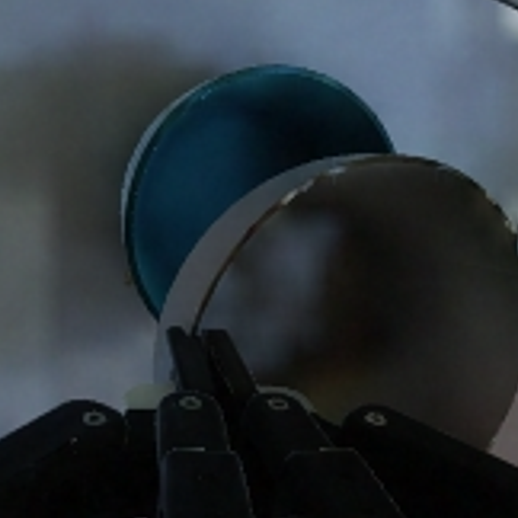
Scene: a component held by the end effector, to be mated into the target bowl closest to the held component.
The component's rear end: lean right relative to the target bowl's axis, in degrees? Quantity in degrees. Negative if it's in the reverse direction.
0.2
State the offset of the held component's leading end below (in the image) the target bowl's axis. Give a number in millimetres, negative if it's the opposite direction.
23.1
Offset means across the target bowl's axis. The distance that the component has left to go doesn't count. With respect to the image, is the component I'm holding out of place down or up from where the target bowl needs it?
down
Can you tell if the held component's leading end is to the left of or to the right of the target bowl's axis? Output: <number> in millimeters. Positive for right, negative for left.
-5.4
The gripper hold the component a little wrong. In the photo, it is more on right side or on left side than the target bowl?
Left side
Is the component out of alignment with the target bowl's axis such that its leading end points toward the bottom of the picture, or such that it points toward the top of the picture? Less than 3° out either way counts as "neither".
Down
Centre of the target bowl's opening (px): (277, 222)
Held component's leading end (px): (289, 307)
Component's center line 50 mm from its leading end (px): (362, 358)
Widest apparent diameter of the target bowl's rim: 292 px
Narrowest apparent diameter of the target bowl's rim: 258 px
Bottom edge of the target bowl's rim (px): (263, 358)
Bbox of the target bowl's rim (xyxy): [132, 73, 398, 358]
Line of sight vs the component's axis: 30.9°
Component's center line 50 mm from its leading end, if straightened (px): (360, 369)
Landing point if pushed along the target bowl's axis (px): (259, 281)
